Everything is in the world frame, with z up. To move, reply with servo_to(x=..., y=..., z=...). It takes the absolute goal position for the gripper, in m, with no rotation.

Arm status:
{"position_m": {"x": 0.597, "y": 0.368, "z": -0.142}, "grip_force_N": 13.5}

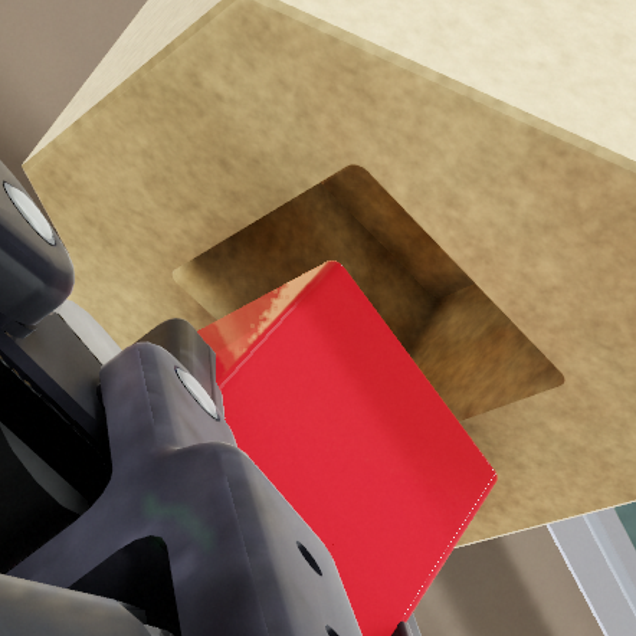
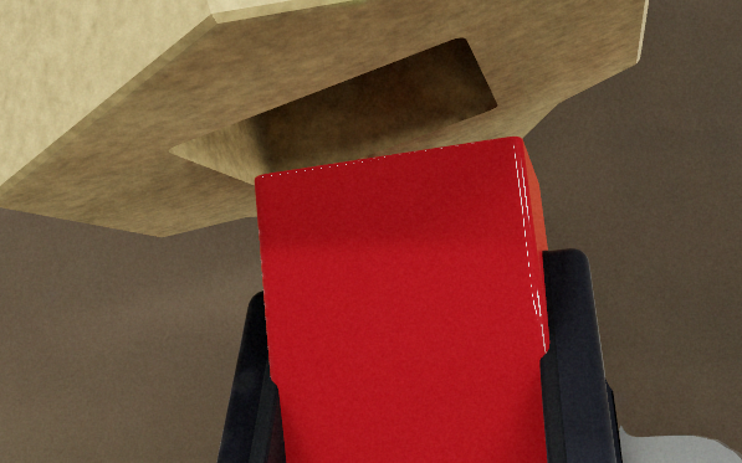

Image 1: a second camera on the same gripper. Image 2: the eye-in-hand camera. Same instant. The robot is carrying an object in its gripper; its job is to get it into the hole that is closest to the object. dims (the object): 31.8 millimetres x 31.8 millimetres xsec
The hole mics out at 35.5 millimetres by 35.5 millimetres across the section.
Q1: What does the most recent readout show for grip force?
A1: 13.5 N
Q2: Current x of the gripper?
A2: 0.597 m
